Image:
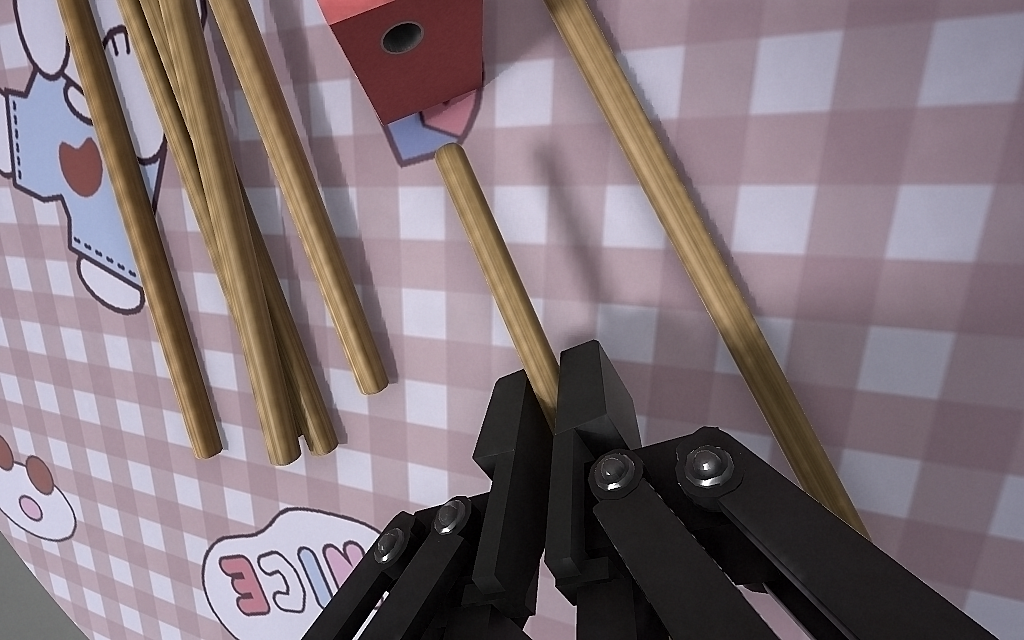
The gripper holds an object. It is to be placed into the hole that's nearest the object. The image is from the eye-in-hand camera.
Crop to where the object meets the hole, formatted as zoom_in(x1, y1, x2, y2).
zoom_in(270, 0, 630, 360)
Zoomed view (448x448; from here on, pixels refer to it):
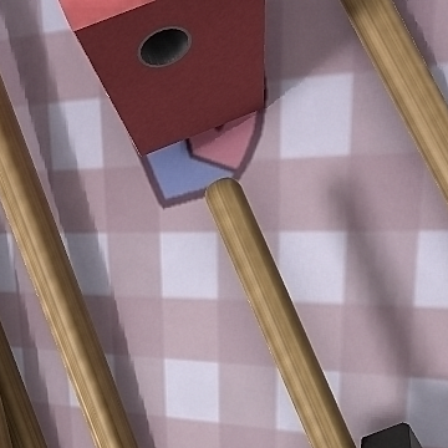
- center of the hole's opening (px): (164, 47)
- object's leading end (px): (219, 184)
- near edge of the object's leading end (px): (216, 177)
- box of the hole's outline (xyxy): [140, 29, 188, 65]
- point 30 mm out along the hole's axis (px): (259, 270)
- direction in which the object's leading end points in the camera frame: [-0.40, -0.91, -0.08]
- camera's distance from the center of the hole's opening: 8.1 cm
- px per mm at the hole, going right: 8.0
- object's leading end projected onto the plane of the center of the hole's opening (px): (168, 64)

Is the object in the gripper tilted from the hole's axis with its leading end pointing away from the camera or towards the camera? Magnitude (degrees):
1° towards

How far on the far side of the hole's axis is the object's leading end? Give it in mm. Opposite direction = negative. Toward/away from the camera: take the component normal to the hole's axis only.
3.3

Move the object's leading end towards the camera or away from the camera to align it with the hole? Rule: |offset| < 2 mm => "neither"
towards

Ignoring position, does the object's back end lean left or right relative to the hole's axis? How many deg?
0°
